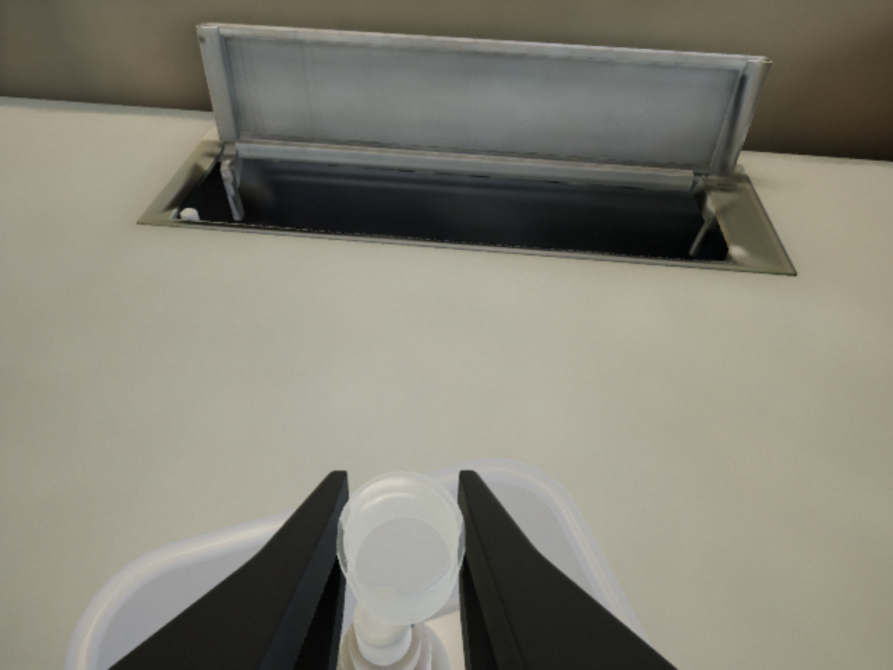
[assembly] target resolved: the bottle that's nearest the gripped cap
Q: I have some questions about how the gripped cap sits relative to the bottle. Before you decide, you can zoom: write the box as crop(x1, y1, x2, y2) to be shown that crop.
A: crop(280, 360, 590, 670)
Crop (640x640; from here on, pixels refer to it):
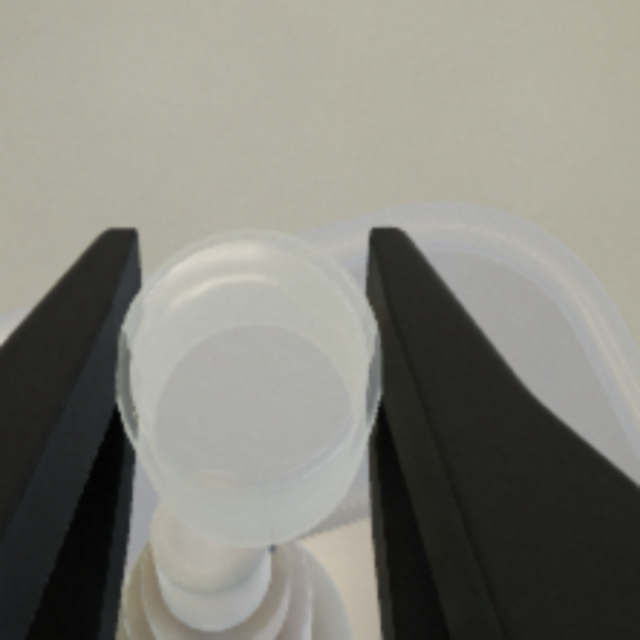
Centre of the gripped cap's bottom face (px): [254, 425]
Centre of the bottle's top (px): [209, 526]
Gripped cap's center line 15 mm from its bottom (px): [251, 389]
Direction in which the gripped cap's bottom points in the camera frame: [-0.05, 0.53, 0.85]
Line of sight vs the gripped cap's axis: 11°
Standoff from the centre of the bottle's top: 29.0 mm
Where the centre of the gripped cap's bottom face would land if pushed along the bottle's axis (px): [260, 538]
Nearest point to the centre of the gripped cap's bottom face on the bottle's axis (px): [195, 412]
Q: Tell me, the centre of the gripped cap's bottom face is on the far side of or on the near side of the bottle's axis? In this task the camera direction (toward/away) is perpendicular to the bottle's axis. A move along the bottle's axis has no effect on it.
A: Near side
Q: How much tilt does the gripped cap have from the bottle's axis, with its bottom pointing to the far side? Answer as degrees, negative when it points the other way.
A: 13
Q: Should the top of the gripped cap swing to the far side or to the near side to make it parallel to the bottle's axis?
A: Far side
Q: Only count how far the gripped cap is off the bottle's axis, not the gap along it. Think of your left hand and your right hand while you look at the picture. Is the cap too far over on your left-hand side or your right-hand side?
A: It's too far over on the right-hand side.
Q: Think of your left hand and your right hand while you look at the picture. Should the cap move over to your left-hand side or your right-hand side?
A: It should move over to the left-hand side.
